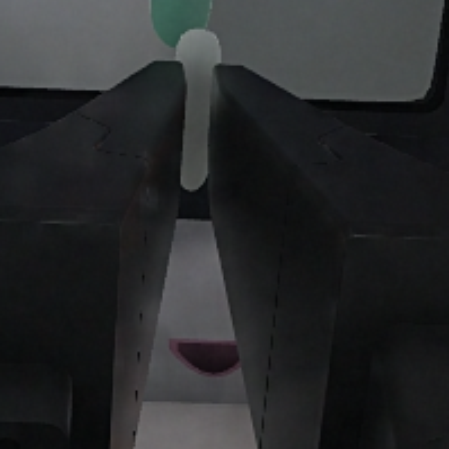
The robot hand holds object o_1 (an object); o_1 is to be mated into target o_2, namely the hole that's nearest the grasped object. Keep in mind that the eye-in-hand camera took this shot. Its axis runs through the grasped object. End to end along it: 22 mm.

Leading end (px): (190, 189)
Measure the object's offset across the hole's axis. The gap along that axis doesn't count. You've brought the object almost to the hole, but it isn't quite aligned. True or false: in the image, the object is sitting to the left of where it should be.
True
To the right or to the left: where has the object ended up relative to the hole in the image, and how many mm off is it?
To the left, 4.7 mm
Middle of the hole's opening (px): (212, 358)
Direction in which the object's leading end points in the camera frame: [-0.05, 0.98, 0.20]
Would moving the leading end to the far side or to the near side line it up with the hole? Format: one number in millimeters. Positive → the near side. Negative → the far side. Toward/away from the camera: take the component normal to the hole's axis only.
-4.8
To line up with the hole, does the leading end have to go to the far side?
Yes
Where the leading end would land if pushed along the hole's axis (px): (178, 379)
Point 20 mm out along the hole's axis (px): (221, 248)
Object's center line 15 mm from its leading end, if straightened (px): (197, 93)
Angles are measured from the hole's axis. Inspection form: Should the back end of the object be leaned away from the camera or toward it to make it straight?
The back end should be leaned 16° toward the camera.
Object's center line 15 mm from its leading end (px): (196, 80)
